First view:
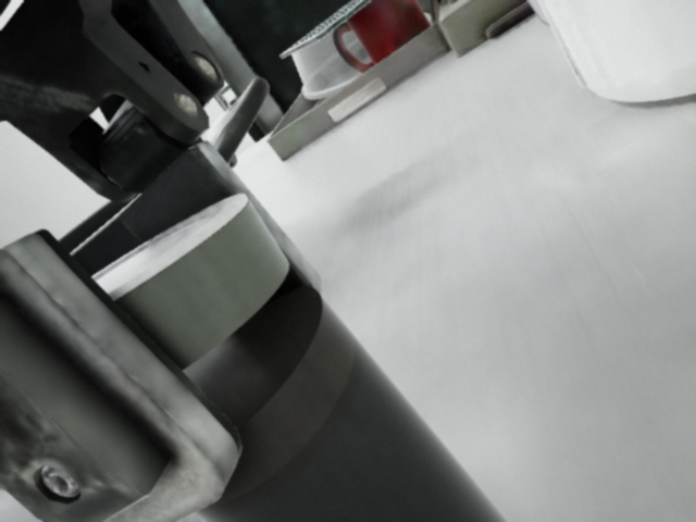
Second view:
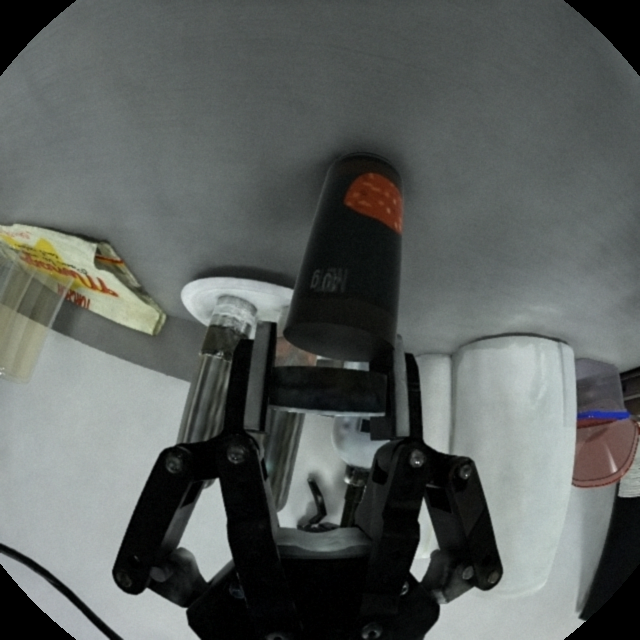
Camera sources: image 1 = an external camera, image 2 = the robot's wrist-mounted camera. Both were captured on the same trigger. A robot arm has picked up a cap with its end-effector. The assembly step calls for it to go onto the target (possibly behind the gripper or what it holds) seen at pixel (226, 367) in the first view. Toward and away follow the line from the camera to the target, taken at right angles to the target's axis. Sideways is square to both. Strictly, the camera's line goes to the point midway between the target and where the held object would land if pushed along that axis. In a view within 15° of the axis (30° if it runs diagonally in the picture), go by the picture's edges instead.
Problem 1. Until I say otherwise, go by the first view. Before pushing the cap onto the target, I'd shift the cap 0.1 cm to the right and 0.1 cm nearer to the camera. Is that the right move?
Not yet. That move goes the wrong way. Swing the cap's tail end 8° to the left and 3° nearer to the camera, pivoting on its leading end. Shift the cap 0.1 cm to the right and 0.1 cm further from the camera. Then slide it straight on.
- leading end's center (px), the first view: x=180, y=328
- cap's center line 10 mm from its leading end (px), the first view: x=143, y=277
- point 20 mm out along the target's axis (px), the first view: x=143, y=282
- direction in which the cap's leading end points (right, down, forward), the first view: [0.49, 0.83, 0.28]
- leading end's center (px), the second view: x=327, y=374
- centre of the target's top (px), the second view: x=338, y=345
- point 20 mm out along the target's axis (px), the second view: x=327, y=401
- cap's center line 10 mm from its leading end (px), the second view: x=325, y=403
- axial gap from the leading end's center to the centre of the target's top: 1.1 cm
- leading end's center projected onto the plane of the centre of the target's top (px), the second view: x=333, y=345
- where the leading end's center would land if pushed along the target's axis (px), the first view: x=225, y=373

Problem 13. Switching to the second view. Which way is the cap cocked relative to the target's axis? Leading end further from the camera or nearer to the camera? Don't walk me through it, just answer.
nearer

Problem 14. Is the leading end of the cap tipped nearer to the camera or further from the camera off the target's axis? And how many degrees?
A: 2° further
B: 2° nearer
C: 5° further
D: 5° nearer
D
